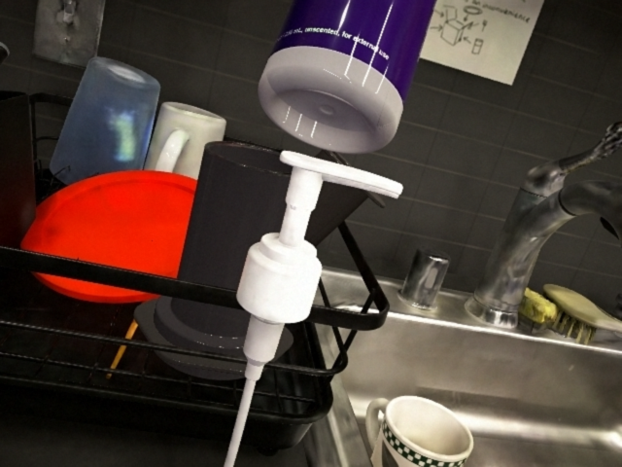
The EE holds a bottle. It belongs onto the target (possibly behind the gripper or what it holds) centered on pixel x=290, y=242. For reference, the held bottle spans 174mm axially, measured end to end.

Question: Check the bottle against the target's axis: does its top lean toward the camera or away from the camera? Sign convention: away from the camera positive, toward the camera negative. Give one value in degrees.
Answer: 33
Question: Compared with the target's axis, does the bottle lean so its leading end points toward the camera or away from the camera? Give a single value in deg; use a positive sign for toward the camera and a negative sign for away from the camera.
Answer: 33
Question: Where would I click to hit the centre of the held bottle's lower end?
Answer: [322, 123]
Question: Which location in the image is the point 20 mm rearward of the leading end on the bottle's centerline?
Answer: [340, 71]
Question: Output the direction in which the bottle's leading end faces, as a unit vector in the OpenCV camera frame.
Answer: [-0.31, 0.91, -0.26]
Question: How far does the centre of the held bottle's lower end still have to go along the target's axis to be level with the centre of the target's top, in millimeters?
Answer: 42.6 mm
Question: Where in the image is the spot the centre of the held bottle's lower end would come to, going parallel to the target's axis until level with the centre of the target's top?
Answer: [289, 242]
